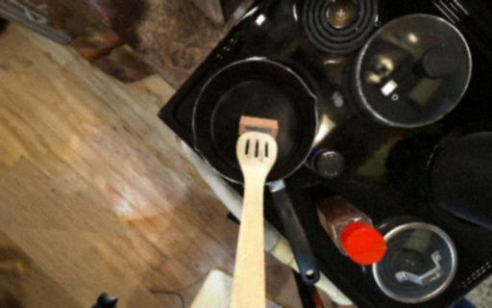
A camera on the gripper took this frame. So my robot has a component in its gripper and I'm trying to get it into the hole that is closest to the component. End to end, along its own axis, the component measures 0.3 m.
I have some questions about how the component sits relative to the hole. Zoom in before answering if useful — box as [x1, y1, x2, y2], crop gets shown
[180, 80, 320, 220]
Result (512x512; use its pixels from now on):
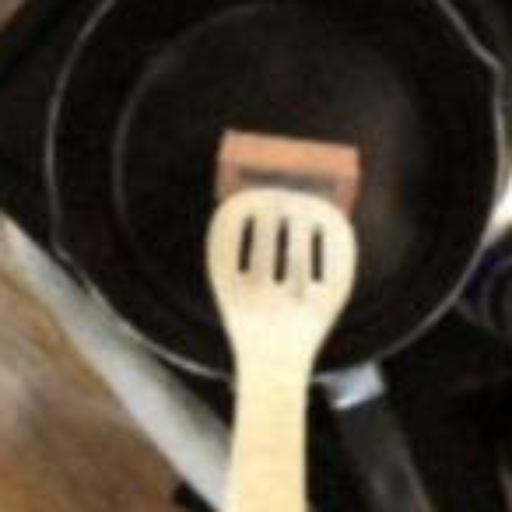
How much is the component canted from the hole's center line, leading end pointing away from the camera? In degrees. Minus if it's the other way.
0
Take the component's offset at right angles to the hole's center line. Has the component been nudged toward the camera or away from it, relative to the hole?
Toward it
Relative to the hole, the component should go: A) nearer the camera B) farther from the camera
B
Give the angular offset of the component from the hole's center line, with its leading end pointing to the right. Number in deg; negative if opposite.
0
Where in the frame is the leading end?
(286, 195)
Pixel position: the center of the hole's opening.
(286, 181)
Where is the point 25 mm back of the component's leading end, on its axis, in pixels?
(284, 224)
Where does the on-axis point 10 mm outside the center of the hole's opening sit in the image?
(286, 191)
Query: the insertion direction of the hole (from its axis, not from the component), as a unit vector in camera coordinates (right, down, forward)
[0.08, -0.57, 0.81]
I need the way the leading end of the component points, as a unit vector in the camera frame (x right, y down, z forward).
[0.08, -0.58, 0.81]
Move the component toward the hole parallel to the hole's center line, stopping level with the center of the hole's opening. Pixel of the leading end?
(287, 172)
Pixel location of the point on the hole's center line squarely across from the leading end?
(285, 204)
